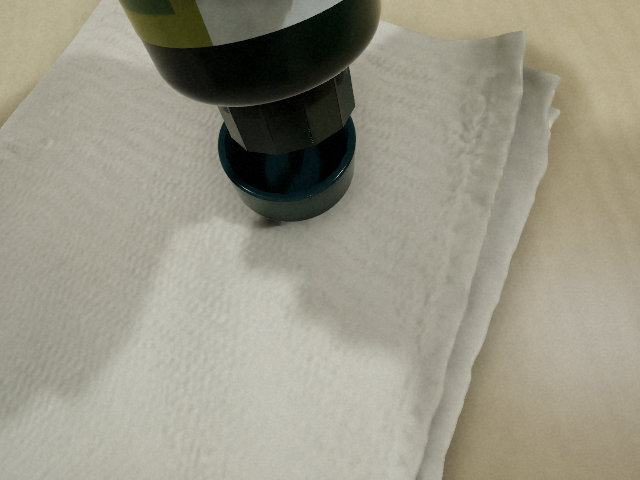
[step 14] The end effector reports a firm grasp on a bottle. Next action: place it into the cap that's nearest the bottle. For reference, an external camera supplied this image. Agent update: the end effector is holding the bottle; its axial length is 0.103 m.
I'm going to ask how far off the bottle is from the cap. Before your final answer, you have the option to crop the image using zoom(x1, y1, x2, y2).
zoom(80, 0, 420, 340)
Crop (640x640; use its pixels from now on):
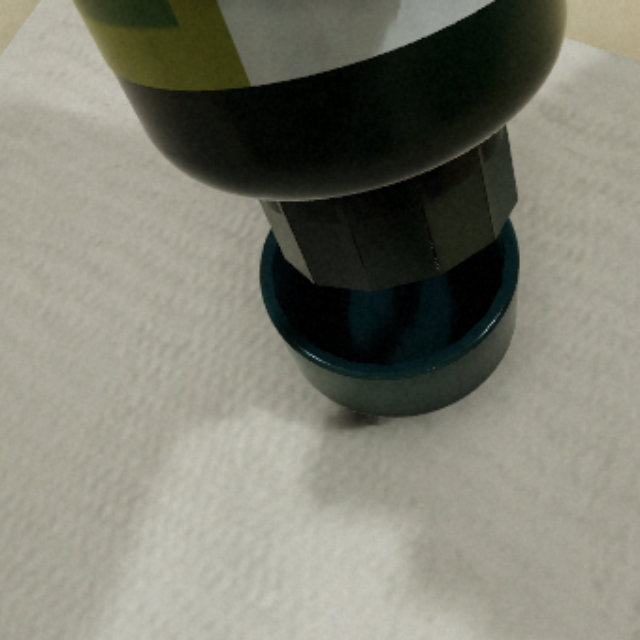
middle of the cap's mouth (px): [388, 259]
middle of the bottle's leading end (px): [397, 211]
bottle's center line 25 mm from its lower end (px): [340, 20]
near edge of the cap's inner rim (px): [410, 363]
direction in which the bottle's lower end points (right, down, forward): [0.20, 0.62, 0.76]
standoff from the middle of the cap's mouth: 9 mm
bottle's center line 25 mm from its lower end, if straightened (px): [368, 65]
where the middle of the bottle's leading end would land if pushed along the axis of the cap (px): [405, 248]

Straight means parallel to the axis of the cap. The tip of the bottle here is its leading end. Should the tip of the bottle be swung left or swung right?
It should be swung left.

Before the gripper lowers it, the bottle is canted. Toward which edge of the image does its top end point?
Left

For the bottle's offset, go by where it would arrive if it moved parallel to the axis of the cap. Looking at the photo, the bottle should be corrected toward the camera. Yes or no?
Yes

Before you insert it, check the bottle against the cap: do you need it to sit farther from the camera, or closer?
Closer

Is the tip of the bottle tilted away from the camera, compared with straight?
No
